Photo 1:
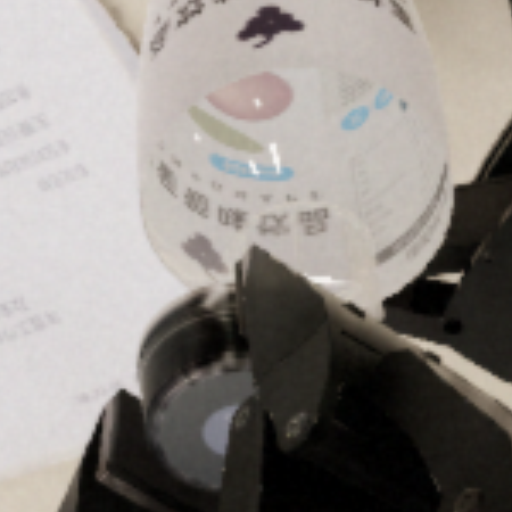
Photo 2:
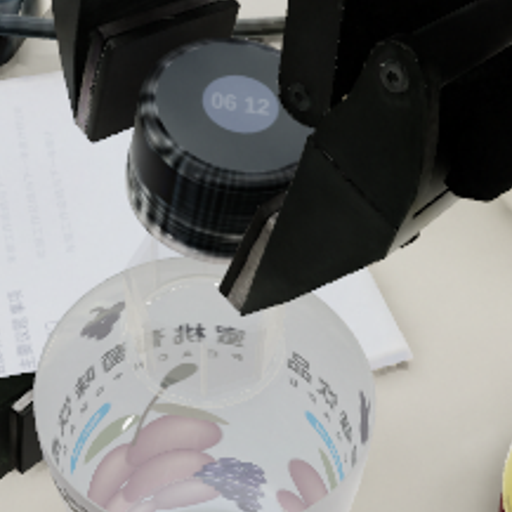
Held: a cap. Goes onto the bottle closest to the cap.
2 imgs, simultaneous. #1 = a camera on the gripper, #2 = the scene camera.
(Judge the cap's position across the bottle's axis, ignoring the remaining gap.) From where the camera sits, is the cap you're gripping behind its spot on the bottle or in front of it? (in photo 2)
Behind
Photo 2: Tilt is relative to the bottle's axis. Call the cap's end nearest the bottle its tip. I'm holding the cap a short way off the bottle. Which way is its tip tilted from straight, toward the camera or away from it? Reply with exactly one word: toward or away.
away
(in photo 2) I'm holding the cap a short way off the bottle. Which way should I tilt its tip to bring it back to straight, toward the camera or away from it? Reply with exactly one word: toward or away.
toward
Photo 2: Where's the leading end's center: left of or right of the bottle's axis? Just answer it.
Right
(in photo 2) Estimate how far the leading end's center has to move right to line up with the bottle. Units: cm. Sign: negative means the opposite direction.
-0.23
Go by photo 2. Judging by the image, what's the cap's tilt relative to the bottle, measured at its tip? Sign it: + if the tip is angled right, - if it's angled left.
-6°
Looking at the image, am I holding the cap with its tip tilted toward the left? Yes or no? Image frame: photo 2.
Yes
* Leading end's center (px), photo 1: x=229, y=355
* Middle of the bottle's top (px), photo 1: x=310, y=327
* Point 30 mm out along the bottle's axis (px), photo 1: x=321, y=456
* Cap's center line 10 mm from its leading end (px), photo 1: x=234, y=391
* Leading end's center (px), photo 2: x=221, y=185
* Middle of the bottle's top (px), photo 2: x=205, y=277
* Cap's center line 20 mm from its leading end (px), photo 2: x=240, y=105
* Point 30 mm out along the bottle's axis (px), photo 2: x=207, y=144
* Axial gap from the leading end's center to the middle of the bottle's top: 0.63 cm
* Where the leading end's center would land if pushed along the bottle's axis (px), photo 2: x=220, y=210
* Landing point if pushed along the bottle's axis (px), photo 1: x=228, y=330
